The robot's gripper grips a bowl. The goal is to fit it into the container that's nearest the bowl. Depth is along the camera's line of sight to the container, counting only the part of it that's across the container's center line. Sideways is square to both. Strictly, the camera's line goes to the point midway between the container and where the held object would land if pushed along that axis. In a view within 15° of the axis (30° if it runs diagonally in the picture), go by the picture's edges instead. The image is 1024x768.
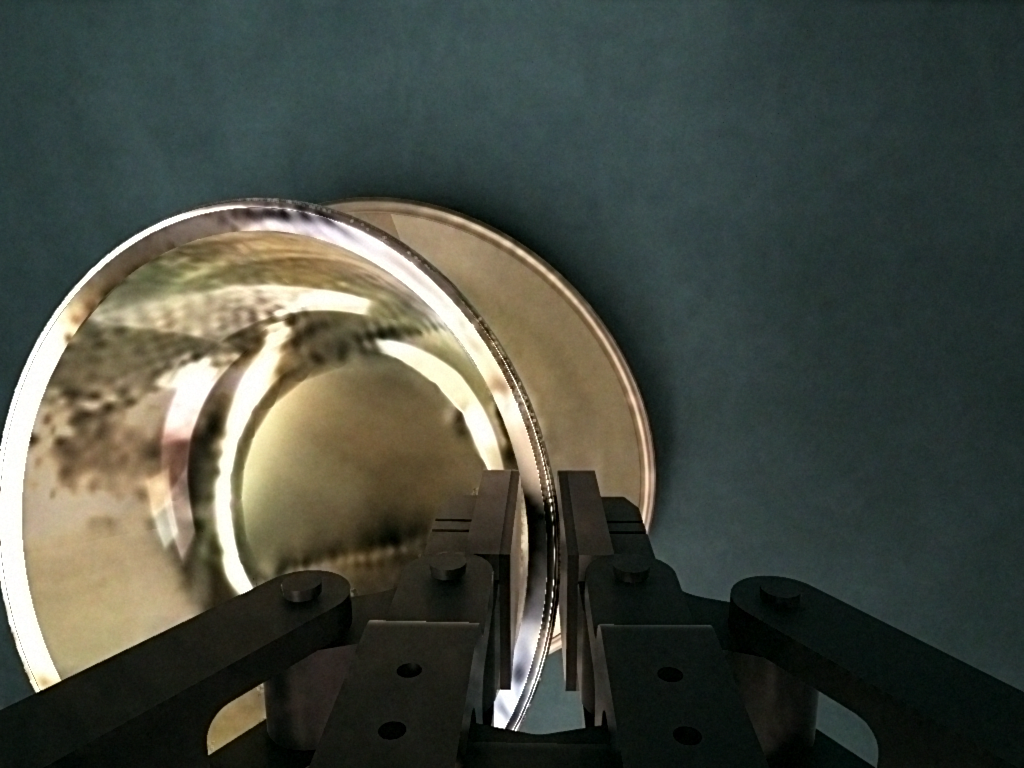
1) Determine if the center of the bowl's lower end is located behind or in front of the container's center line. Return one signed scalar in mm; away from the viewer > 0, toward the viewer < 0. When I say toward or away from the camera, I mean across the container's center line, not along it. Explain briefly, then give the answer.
Leading end at (356, 503), container at (396, 459)
Gap along the axis ≈ 22.7 mm
Pushed straight in, it lands at (395, 463)
Its miss has a component of 2.9 px away from the viewer
Scale that way ≈ 3.13 px/mm
Offset = 2.9 / 3.13 = 0.9 mm
Final answer: +0.9
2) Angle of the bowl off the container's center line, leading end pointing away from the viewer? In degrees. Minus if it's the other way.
+12
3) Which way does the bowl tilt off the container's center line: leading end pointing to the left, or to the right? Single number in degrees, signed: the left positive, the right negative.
-16
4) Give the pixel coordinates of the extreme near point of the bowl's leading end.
(473, 398)
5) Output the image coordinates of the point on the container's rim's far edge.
(270, 586)
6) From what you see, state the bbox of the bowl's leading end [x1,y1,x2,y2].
[221, 338, 509, 668]
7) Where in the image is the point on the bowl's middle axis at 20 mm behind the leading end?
(308, 515)
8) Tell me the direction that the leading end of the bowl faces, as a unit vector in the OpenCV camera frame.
[0.35, 0.00, 0.94]
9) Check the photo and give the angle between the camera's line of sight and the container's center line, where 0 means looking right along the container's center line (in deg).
36
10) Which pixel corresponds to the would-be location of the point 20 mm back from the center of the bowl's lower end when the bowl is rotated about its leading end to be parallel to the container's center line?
(314, 545)
